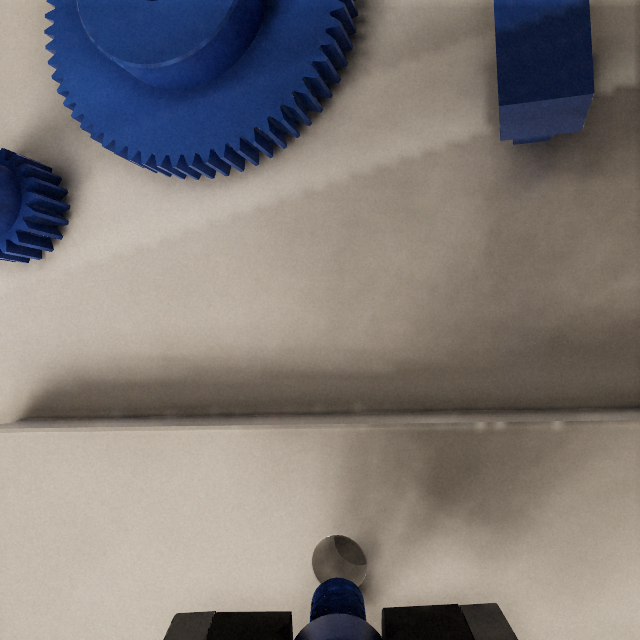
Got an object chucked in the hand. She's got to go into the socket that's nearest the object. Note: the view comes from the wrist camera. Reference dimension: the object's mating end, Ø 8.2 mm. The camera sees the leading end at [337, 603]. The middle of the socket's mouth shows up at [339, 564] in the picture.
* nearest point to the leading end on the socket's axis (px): [333, 570]
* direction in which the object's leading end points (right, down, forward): [0.02, 0.06, 1.00]
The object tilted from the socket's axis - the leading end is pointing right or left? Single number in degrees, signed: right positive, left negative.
-15
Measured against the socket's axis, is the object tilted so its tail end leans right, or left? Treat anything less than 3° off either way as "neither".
right
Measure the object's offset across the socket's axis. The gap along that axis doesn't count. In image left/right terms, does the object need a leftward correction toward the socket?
Yes
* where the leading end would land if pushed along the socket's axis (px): [342, 595]
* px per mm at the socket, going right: 6.0
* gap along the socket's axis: 3.3 mm
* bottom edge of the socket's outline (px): [339, 592]
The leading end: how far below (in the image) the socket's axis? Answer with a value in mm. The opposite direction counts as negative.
4.9
